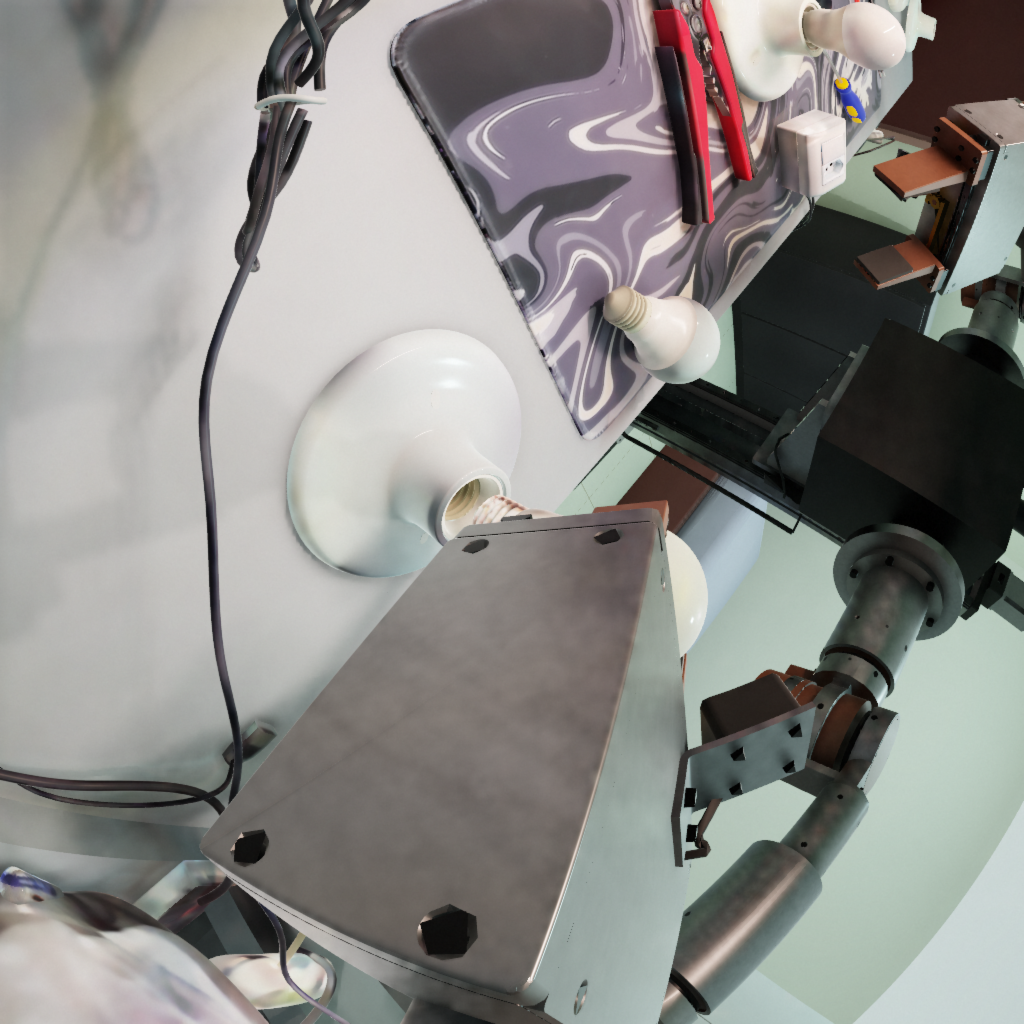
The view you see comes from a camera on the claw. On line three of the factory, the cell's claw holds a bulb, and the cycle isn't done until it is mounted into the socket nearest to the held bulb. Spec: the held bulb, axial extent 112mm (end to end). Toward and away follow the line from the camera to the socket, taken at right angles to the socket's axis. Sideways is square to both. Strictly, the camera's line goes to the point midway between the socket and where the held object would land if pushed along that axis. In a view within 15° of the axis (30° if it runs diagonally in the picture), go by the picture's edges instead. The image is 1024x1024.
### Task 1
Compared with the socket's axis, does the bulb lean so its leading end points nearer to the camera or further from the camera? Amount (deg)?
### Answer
1° nearer

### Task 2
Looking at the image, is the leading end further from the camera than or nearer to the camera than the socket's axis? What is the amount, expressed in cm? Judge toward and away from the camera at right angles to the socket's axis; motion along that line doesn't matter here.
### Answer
0.0 cm

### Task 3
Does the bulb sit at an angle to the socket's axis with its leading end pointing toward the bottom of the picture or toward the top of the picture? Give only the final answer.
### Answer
Down

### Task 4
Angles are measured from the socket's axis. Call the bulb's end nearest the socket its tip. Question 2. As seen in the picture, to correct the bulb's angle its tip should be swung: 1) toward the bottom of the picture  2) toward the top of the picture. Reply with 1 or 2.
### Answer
2

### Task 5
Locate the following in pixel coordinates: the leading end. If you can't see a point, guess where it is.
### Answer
(479, 513)

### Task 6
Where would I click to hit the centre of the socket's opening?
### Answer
(475, 510)

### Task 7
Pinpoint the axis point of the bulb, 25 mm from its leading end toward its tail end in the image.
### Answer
(519, 536)

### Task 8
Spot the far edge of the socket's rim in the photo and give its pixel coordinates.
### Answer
(493, 525)

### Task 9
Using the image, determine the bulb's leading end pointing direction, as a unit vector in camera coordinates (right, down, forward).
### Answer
[-0.74, -0.40, 0.55]

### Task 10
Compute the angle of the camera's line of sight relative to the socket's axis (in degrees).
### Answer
52

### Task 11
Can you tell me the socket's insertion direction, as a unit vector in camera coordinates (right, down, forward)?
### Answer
[-0.66, -0.49, 0.57]

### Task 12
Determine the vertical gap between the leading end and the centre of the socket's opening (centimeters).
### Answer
0.3

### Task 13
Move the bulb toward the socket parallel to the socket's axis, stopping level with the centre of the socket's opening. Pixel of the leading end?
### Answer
(475, 510)

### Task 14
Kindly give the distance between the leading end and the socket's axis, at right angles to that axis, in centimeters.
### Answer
0.0
